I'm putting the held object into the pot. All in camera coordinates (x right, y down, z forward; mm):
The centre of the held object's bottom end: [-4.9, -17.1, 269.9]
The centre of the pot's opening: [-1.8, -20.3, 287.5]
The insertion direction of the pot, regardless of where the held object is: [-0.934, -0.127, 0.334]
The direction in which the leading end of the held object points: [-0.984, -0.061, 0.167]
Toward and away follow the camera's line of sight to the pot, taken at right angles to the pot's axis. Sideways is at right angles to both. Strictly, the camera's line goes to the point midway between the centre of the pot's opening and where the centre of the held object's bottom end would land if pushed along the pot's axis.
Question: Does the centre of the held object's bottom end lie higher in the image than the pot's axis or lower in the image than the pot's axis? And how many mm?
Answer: 2.3 mm lower

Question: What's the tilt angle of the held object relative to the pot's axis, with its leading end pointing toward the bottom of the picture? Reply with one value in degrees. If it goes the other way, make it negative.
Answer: 3.4

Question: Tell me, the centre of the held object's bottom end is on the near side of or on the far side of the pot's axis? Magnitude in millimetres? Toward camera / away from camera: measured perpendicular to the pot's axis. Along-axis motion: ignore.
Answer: 17.7 mm to the near side

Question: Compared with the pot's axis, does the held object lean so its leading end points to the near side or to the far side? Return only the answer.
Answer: near side
